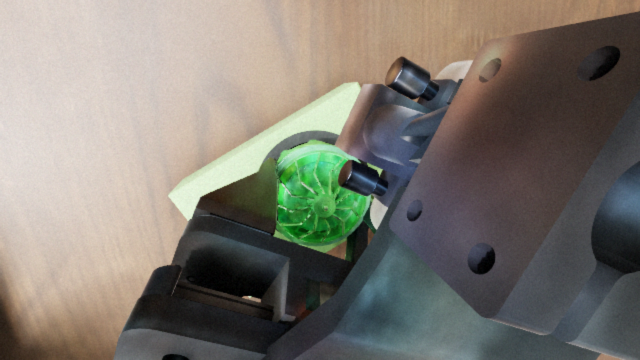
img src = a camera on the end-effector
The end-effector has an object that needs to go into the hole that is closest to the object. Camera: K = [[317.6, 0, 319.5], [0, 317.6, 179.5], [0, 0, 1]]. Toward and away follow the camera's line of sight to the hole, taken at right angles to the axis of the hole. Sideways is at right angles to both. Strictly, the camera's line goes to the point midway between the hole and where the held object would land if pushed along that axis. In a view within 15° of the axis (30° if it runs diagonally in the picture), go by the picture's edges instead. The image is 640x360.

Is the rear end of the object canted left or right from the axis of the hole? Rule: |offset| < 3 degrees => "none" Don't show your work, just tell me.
none
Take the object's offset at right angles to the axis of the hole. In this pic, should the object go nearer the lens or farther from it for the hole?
Farther
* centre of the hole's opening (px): [314, 188]
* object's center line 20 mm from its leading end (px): [319, 196]
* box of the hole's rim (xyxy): [266, 141, 361, 232]
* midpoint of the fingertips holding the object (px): [316, 186]
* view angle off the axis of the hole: 19 degrees
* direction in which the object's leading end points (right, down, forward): [-0.17, -0.27, 0.95]
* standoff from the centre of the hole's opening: 2 mm
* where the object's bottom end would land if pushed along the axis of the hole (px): [312, 184]
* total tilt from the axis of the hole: 1 degree
